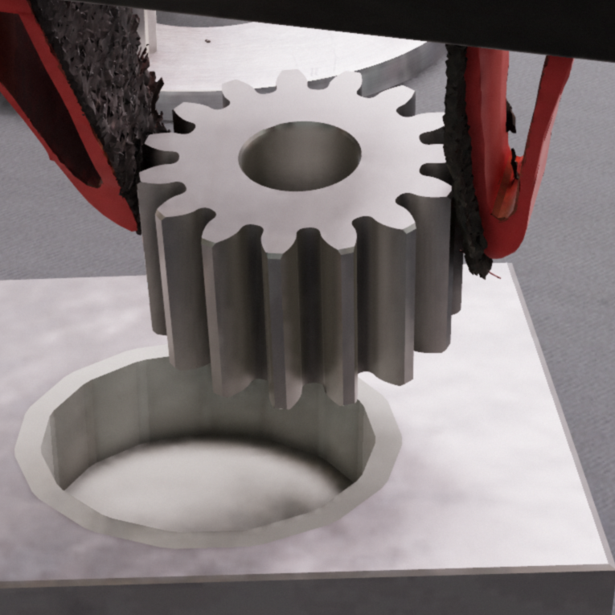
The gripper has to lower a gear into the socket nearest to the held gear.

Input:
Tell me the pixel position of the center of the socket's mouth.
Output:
(207, 435)
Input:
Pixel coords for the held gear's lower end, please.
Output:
(304, 309)
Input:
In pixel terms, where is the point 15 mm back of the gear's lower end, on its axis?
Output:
(301, 220)
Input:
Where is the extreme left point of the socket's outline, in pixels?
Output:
(41, 437)
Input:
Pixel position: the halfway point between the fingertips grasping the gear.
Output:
(305, 245)
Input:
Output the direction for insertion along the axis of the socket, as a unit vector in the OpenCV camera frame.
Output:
[0.04, 0.83, 0.56]
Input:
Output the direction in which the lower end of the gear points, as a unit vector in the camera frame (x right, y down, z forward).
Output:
[0.09, 0.72, 0.69]
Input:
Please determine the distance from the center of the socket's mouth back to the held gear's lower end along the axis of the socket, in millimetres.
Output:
20.5
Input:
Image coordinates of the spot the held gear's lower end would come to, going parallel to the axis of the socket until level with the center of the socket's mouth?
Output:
(303, 434)
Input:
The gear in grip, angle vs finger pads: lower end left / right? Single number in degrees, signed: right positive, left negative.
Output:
+1
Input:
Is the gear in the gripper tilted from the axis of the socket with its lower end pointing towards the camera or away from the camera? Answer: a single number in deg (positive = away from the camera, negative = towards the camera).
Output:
+10
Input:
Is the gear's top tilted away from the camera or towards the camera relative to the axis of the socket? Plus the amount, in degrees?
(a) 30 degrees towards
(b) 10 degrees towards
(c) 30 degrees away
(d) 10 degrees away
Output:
b
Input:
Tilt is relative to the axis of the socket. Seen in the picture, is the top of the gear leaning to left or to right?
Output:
left
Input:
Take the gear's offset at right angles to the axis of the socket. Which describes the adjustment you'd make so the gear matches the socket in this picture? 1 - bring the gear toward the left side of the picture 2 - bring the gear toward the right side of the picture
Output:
1
